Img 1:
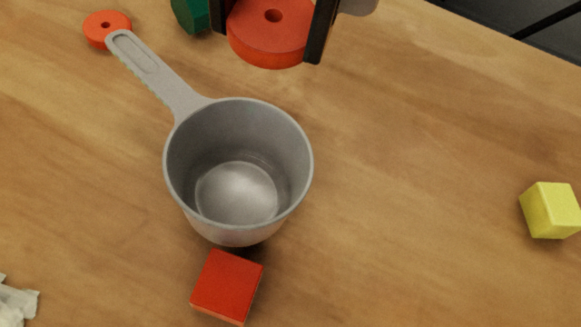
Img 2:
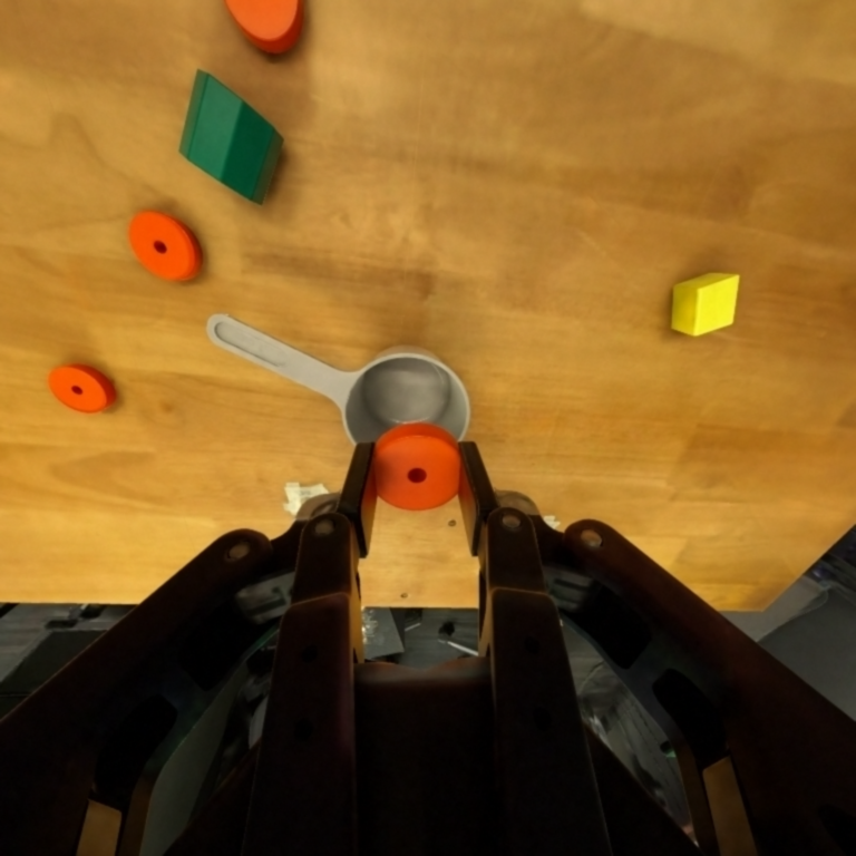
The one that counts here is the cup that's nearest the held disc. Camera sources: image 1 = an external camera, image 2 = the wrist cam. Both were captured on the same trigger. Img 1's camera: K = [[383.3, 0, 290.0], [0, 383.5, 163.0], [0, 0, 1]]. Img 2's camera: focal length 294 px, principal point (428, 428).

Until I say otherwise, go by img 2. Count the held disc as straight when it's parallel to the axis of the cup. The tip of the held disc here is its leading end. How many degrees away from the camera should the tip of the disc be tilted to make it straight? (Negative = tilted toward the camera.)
4°
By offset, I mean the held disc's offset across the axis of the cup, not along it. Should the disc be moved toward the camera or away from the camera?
away from the camera
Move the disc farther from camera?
Yes
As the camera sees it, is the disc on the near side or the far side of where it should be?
the near side
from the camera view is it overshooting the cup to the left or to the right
to the right
